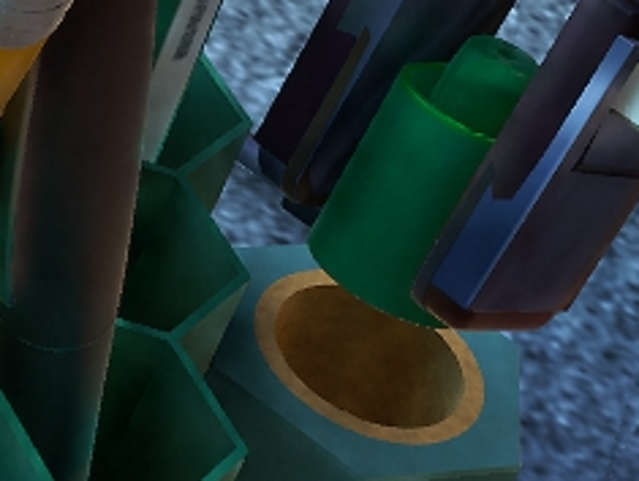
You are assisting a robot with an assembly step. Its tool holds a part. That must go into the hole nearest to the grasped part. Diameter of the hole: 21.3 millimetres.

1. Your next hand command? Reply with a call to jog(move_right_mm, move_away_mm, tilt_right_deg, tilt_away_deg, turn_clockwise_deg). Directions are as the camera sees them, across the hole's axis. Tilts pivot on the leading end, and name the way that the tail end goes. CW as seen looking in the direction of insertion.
jog(1.7, 1.9, 1, -13, 0)
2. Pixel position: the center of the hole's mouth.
(369, 355)
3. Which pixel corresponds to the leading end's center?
(392, 277)
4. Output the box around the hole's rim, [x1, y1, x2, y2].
[274, 285, 464, 427]
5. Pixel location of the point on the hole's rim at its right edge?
(460, 403)
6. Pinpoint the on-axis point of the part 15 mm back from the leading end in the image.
(455, 153)
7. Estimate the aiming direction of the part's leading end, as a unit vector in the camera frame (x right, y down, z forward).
[-0.40, 0.83, 0.39]
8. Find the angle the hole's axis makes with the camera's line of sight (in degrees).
54
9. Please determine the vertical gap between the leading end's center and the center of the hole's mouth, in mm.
11.4
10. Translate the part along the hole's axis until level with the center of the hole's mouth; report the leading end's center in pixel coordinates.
(350, 357)
